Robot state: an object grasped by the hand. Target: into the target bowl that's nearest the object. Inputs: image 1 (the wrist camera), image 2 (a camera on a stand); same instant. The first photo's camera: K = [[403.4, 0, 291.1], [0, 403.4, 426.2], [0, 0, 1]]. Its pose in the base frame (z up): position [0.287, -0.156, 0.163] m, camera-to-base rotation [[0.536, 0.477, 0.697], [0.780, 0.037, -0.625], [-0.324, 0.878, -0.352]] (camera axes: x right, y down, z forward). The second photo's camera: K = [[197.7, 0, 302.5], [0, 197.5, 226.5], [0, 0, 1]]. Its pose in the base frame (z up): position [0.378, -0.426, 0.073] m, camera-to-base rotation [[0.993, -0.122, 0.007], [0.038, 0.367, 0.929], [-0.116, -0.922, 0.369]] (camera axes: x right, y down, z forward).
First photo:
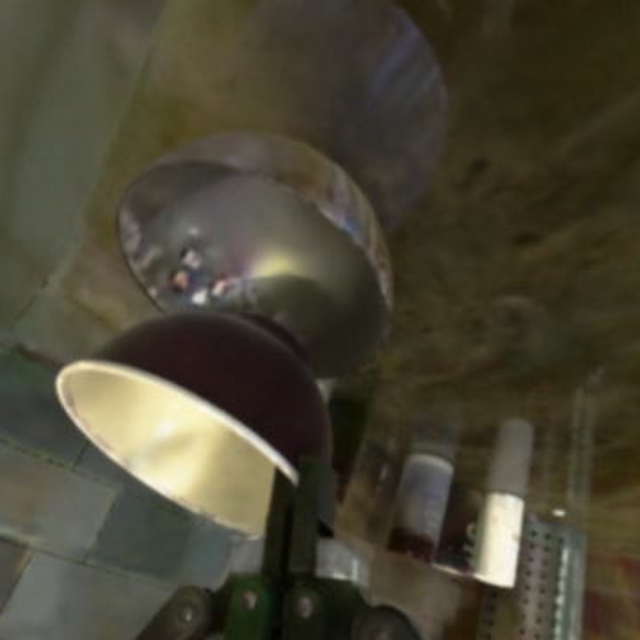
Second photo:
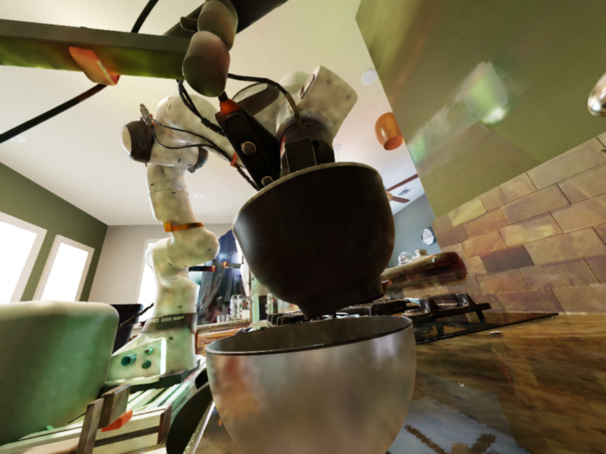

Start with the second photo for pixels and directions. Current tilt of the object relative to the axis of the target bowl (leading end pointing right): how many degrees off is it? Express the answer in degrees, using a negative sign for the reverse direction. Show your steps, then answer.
Leading end at [344, 306]
50 mm back along its center line: [317, 236]
If it were straight, that would be at [331, 232]
The difference has a component of 13.8 px left
At about 1.38 px/mm, that's 13.8 / 1.38 = 10.0 mm
Its back end leans asin(10.0 / 50) = 12° that way, so its leading end points right
Final answer: +12

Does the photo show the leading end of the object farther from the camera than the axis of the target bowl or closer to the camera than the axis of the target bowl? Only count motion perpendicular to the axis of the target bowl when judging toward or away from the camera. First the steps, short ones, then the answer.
The second photo: leading end at [344, 306], target bowl at [309, 328]
The first photo: leading end at [261, 356], target bowl at [251, 301]
Let g be the gap along the axis, d the offset away from the second photo's camera, and s the offset to the right in the second photo
s ≈ 24.4 mm
In the second photo it looks 10.0 mm out along the axis: 1.0 g + 0.1 d - 0.01 s = 10.0
In the first photo it looks 15.3 mm across the axis (right is positive): 0.62 d + 0.78 s = 15.3
Solving: g = 10.8 mm, d = -6.0 mm
Final answer: Closer

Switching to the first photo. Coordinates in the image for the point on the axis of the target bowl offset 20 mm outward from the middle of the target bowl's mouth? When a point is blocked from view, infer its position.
[234, 338]

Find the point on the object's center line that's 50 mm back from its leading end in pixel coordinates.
[208, 436]

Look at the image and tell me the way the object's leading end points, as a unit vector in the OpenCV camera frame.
[0.41, -0.77, 0.50]

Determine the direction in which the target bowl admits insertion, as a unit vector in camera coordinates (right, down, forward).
[0.32, -0.88, 0.35]

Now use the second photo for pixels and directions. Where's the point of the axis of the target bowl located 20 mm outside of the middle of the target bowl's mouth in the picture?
[305, 296]

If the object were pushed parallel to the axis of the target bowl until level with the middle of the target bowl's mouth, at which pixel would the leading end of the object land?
[347, 325]

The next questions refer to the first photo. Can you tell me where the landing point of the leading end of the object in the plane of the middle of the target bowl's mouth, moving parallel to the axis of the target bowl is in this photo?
[269, 337]
